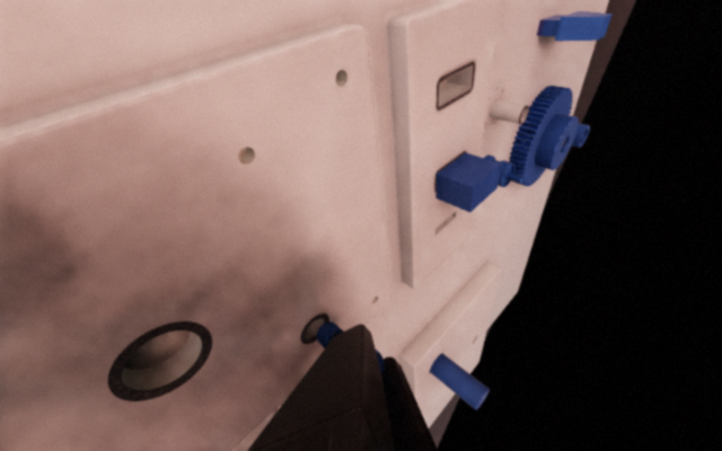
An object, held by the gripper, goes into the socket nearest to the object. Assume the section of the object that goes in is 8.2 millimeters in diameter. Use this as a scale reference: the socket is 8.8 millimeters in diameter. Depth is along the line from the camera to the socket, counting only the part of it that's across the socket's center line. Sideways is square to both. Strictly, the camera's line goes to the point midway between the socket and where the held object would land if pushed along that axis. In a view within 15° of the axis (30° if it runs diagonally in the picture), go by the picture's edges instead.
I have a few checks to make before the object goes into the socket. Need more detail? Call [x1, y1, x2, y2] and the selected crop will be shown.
[260, 280, 380, 400]
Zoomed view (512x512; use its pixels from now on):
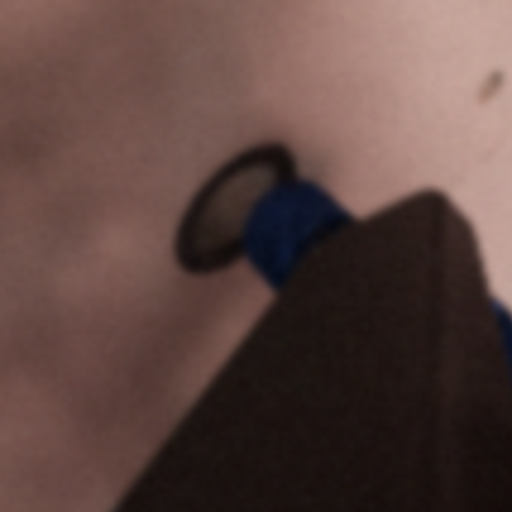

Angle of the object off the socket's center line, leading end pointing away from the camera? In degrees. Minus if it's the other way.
27

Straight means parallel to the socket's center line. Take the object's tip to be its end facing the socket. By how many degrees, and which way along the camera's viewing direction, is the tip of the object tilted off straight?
27° away from the camera
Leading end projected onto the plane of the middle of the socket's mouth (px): (253, 193)
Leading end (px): (287, 226)

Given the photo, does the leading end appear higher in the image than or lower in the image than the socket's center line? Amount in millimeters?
Higher, 1.8 mm

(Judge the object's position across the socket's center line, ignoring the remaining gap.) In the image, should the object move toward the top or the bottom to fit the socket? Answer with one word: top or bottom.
bottom
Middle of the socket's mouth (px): (238, 210)
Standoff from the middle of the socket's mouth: 4.6 mm

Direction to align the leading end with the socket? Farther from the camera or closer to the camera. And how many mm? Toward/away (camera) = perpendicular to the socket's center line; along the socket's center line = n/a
0.0 mm

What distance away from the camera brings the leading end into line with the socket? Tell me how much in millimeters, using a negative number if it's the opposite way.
0.0
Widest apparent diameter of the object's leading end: 104 px
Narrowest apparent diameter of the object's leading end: 84 px
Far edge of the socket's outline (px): (258, 229)
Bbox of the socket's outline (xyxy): [194, 164, 279, 255]
